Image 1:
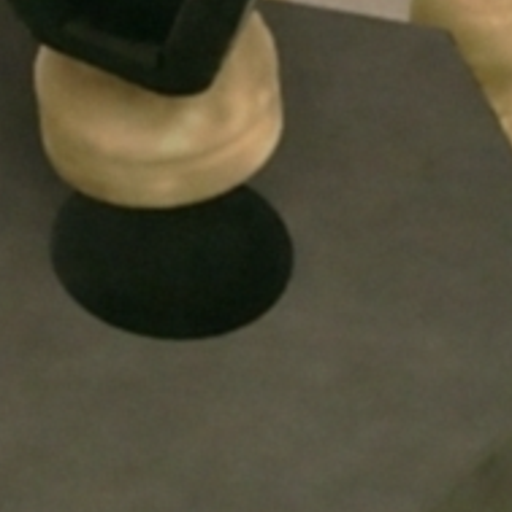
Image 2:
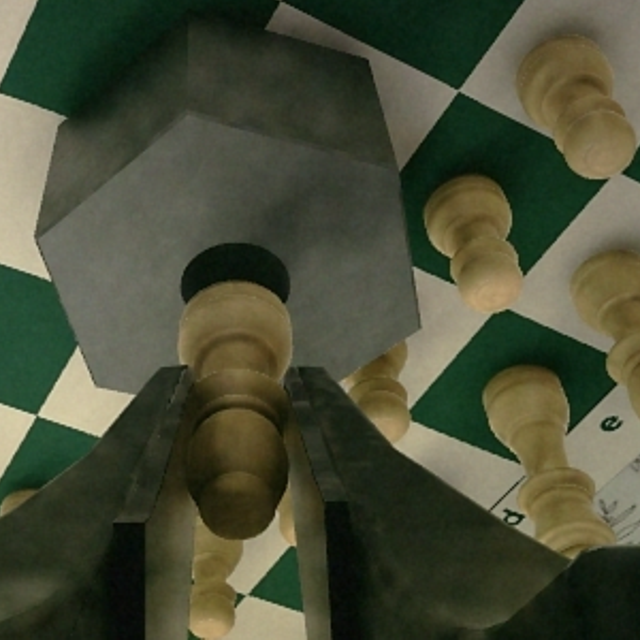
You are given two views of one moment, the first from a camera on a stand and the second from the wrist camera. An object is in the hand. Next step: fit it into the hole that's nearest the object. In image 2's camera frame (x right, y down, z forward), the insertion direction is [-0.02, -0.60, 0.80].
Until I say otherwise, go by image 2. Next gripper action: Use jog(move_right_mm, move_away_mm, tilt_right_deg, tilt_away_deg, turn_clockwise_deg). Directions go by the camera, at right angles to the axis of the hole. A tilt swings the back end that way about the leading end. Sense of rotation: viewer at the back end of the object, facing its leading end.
jog(0.3, 1.7, 1, 10, 0)
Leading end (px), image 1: (162, 129)
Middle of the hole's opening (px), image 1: (171, 249)
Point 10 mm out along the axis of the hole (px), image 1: (183, 154)
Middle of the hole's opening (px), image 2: (235, 286)
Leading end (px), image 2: (235, 328)
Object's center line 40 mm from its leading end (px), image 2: (238, 503)
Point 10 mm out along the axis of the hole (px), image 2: (237, 327)
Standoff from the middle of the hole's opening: 12.1 mm
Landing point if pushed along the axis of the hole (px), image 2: (233, 278)
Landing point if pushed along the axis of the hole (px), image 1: (148, 245)
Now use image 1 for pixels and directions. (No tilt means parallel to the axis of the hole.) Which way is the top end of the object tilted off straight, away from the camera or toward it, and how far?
Away from the camera, 2 degrees
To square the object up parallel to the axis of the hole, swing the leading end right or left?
Left
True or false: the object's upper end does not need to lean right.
false
